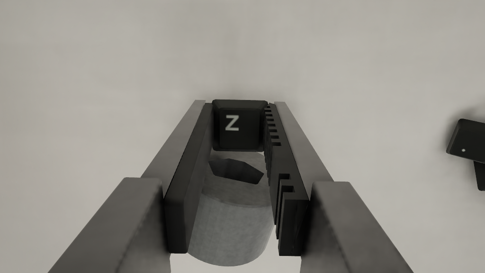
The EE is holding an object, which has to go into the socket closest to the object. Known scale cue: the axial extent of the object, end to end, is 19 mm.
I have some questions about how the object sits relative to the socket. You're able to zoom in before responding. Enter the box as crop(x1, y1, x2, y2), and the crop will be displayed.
crop(200, 80, 330, 210)
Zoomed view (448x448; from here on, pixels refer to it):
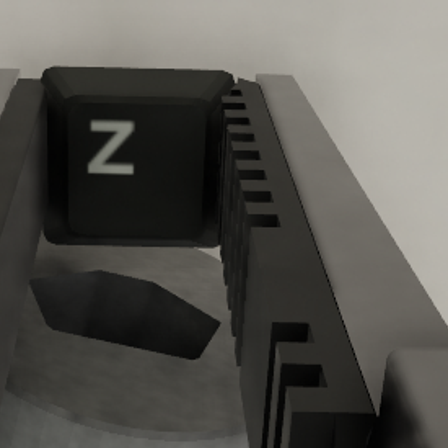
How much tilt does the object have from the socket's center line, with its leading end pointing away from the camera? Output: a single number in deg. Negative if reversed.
-0.7
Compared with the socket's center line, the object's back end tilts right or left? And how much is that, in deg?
Left, 13.0°
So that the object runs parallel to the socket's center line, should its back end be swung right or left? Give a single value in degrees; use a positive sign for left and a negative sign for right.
-13.0
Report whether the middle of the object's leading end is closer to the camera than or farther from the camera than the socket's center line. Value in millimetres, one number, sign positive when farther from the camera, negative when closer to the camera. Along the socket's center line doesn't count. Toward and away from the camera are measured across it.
6.3
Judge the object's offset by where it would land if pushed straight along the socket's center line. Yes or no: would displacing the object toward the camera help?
Yes
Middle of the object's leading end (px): (134, 252)
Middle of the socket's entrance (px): (125, 308)
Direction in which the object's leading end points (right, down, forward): [-0.02, 0.92, 0.39]
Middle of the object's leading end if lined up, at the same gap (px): (132, 283)
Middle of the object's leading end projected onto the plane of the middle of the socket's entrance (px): (127, 275)
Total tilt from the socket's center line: 13.0°
